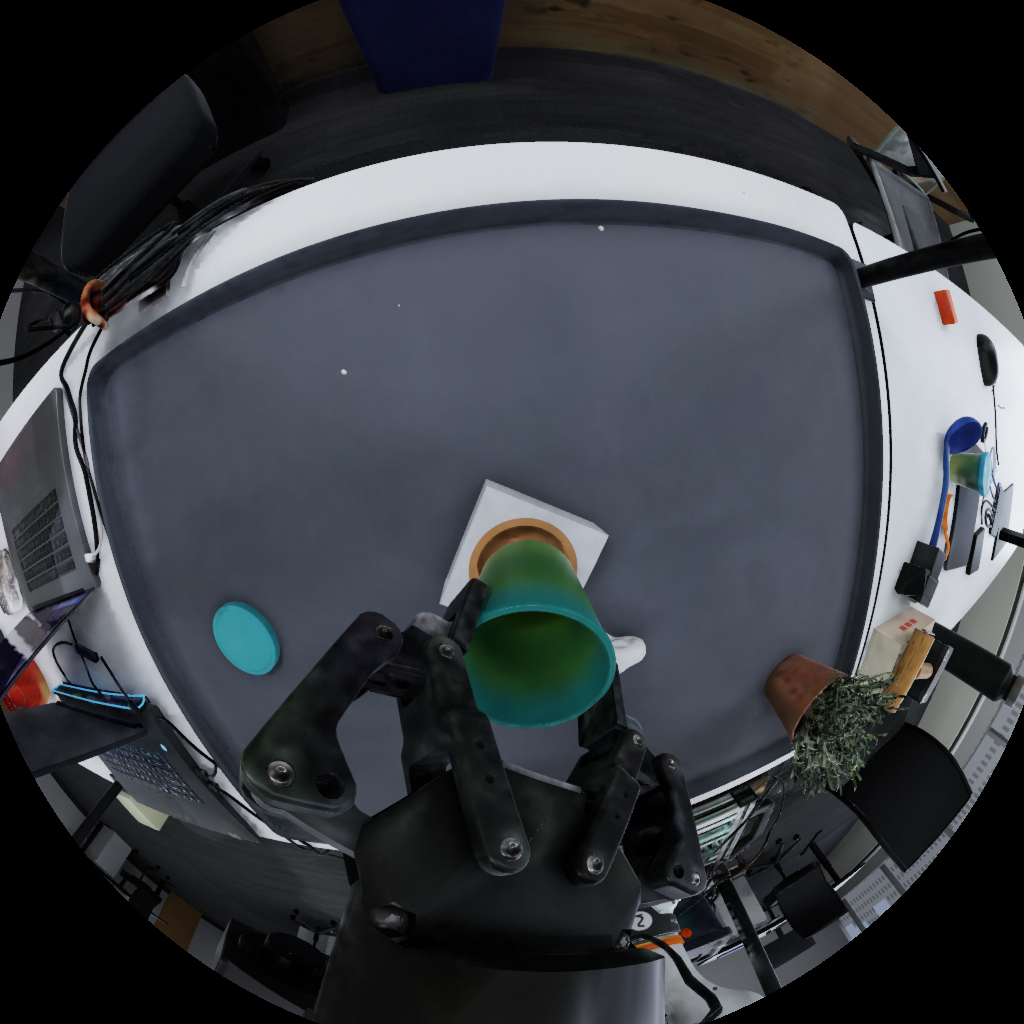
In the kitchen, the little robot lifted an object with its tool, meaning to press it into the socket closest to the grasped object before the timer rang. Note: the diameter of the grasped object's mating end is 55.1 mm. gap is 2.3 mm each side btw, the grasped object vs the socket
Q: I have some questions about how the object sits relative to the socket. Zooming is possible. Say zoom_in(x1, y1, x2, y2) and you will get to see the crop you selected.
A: zoom_in(350, 490, 660, 800)
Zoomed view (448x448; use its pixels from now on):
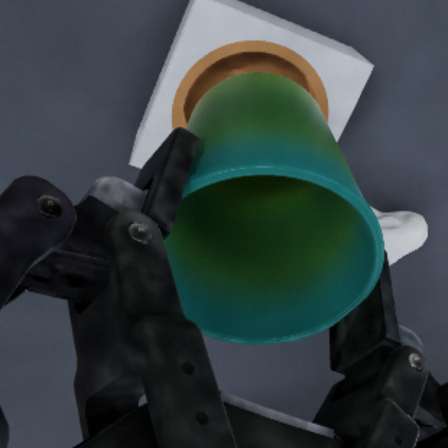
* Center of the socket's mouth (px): x=251, y=117
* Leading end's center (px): x=256, y=132
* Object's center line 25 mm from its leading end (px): x=257, y=166
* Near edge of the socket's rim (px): x=232, y=54
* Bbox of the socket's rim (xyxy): [183, 51, 318, 178]
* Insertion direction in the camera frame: [-0.07, -0.20, 0.98]
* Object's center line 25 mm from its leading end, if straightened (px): x=265, y=159
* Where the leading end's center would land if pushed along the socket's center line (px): x=249, y=107

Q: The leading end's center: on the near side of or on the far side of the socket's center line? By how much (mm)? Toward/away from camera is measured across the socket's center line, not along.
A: 5 mm to the near side

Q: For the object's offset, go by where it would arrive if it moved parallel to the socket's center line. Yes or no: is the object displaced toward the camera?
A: Yes

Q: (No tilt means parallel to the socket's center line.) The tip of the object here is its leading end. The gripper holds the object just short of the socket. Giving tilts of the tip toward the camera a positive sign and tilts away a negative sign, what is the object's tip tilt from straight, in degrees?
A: +5°

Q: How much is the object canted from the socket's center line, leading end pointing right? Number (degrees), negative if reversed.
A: 7

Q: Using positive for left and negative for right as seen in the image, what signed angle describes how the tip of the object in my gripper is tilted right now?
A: -7°
